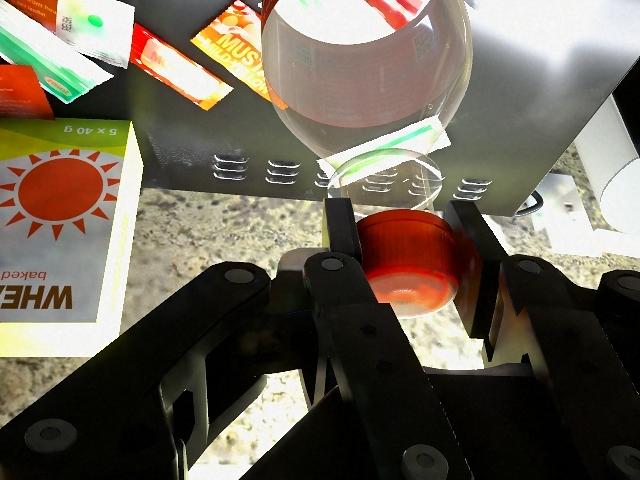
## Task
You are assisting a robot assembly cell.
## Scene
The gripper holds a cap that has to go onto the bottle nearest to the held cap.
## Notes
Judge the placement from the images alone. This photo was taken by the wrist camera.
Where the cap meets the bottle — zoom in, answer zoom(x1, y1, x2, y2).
zoom(240, 100, 490, 350)
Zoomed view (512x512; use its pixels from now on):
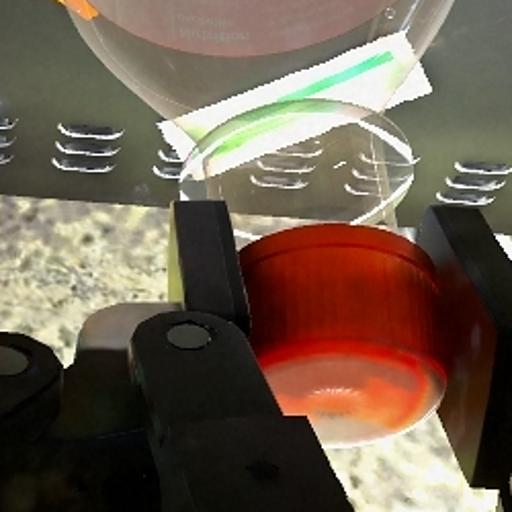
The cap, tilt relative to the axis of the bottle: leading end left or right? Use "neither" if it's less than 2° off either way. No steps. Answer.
right
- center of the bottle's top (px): [296, 186]
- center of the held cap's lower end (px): [324, 289]
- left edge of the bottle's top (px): [180, 205]
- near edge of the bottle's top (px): [284, 109]
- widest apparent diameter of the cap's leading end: 224 px
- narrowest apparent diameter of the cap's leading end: 122 px
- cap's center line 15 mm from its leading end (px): [331, 388]
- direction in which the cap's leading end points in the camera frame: [0.01, -0.83, 0.55]
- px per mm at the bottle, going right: 7.2
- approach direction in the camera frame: [-0.06, -0.83, 0.55]
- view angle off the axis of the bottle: 53°
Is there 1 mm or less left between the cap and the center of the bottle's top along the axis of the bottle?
no
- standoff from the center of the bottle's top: 17.5 mm
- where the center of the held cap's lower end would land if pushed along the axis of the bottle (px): [308, 185]
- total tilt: 4°
